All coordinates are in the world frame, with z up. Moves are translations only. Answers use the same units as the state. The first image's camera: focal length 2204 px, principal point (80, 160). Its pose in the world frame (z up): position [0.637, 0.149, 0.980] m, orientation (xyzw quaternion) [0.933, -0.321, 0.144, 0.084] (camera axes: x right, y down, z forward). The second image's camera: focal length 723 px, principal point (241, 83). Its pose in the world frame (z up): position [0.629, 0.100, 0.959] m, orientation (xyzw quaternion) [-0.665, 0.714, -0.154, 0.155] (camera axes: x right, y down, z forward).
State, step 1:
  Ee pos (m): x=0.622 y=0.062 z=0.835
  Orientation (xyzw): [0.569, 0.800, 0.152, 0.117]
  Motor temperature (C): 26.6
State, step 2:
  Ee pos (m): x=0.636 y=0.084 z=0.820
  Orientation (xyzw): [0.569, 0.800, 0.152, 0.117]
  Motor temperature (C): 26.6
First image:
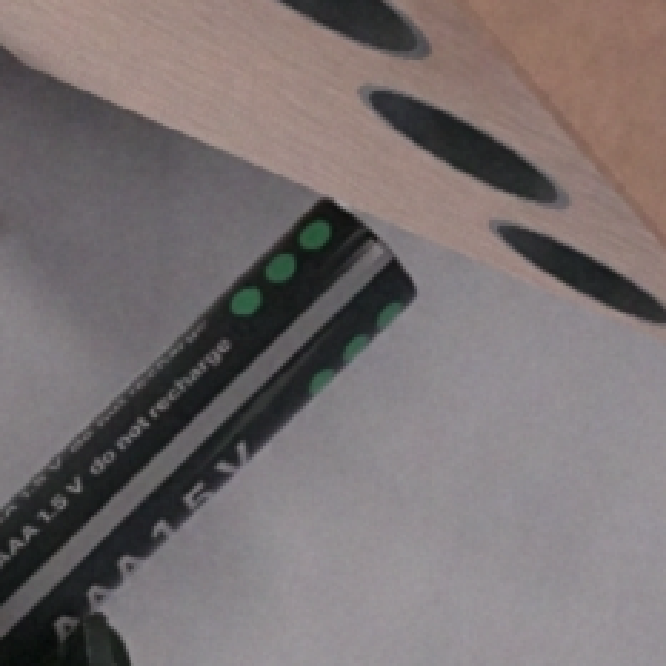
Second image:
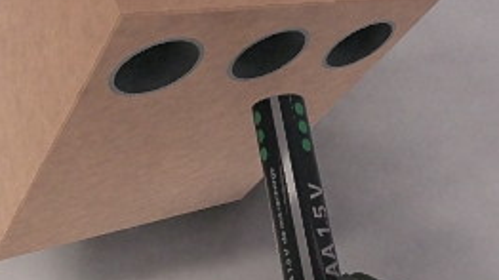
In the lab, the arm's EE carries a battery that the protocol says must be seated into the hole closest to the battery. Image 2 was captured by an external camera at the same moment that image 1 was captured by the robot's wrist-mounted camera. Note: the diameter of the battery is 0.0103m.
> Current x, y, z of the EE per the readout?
x=0.636 y=0.084 z=0.820
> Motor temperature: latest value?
26.6 C
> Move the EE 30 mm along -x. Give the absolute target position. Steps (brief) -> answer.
Now at x=0.636 y=0.084 z=0.820
Move by x=-0.030 y=0.000 z=0.000
x: 0.636 - 0.030 = 0.606
y: 0.084 + 0.000 = 0.084
z: 0.820 + 0.000 = 0.820
Answer: x=0.606 y=0.084 z=0.820
